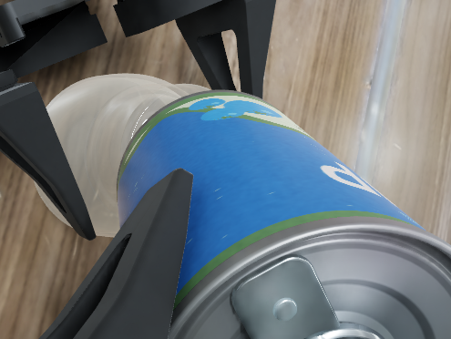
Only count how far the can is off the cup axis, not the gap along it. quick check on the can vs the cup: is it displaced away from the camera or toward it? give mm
toward the camera, 18.4 mm

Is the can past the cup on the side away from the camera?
No

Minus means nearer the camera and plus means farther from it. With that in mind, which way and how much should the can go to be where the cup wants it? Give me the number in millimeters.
+18.4 mm

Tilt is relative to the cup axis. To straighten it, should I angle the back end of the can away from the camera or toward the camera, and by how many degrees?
Away from the camera, 16 degrees

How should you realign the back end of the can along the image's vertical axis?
Tilt it up

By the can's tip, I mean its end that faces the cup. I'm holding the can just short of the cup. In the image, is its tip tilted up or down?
Up

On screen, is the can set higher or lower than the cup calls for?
lower
